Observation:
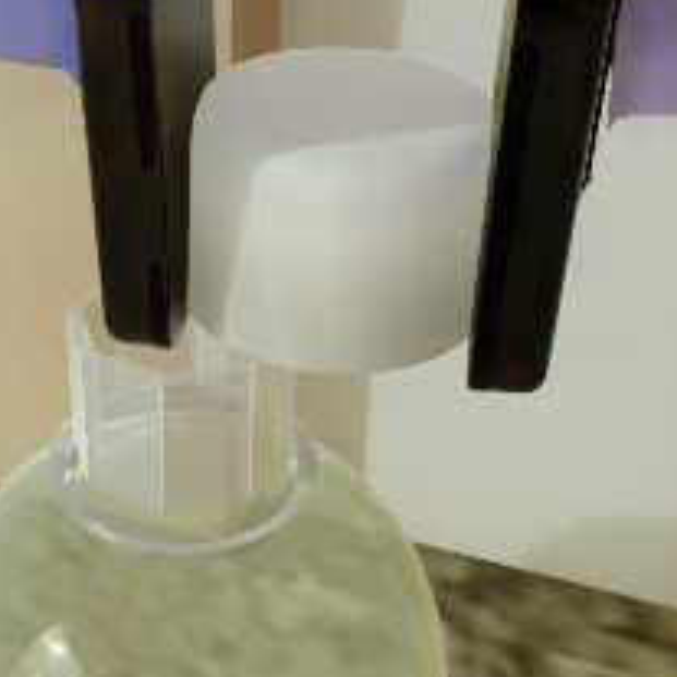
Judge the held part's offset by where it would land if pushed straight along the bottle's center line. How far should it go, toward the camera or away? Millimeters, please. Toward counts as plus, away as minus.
-2.3 mm

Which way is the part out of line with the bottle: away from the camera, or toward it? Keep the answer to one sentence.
It is out of line toward the camera.

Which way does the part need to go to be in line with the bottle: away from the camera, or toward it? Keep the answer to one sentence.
It needs to go away from the camera.

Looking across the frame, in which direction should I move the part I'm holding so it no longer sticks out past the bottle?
To the left.
